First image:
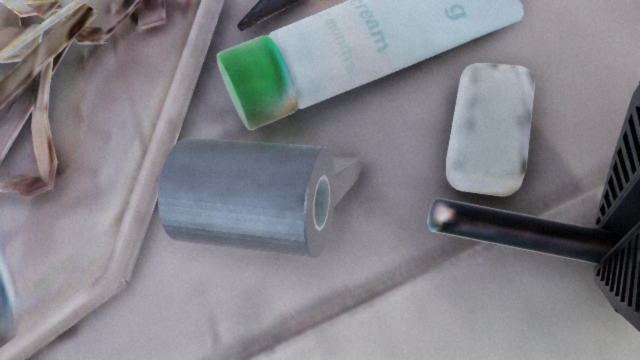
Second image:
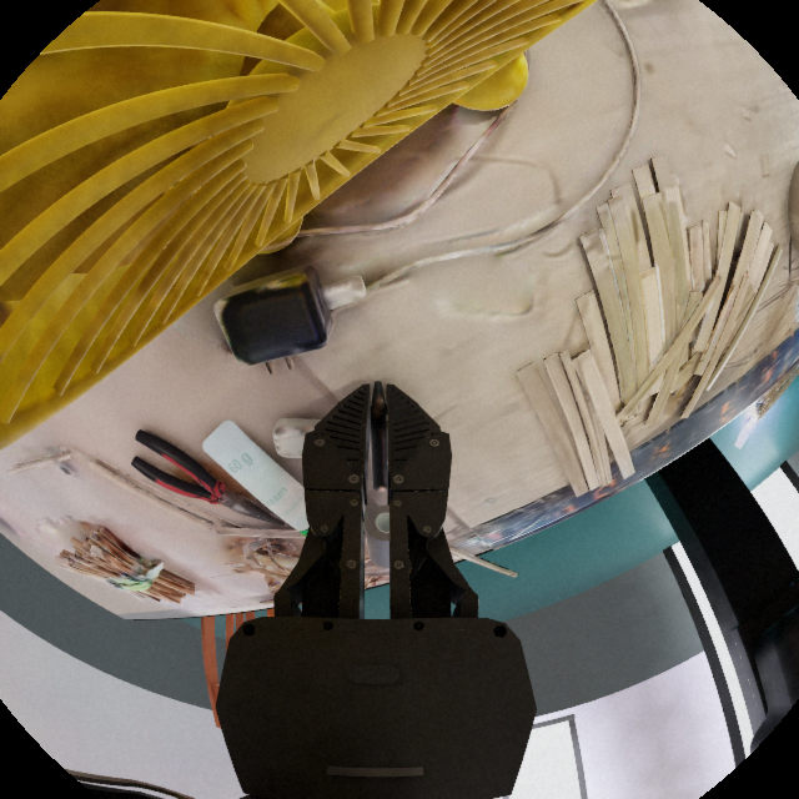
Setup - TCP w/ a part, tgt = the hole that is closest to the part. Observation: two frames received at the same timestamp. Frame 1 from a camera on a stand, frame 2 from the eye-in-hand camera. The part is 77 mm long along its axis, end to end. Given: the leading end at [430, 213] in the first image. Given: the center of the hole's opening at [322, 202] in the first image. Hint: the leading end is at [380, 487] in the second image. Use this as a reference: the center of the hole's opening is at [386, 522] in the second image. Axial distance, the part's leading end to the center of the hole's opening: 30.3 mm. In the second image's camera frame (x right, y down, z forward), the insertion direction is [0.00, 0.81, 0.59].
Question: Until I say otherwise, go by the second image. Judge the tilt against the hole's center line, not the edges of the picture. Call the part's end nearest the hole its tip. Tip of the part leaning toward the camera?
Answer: Yes
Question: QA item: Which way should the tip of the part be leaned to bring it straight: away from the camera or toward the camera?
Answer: The tip should be leaned 11° away from the camera.
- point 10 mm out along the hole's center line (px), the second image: [386, 514]
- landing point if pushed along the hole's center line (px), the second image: [381, 513]
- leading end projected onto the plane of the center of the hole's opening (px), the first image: [329, 203]
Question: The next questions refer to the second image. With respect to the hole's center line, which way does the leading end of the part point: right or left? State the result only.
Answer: left
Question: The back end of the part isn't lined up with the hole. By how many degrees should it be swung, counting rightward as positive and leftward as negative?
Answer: -2°
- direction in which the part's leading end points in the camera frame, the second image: [-0.01, 0.91, 0.42]
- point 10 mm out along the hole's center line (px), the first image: [356, 206]
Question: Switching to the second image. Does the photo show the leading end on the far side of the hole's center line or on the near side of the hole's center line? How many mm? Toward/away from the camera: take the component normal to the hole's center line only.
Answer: 8.6 mm to the far side
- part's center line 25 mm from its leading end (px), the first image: [517, 230]
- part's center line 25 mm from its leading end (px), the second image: [379, 457]
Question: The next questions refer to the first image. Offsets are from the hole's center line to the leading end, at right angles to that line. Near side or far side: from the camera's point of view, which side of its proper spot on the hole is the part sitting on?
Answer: Far side
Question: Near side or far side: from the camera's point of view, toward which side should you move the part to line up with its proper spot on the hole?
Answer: Near side
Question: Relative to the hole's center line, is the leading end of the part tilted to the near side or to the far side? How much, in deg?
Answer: 10° to the near side
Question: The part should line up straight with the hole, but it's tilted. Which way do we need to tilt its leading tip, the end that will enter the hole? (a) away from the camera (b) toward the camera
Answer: a
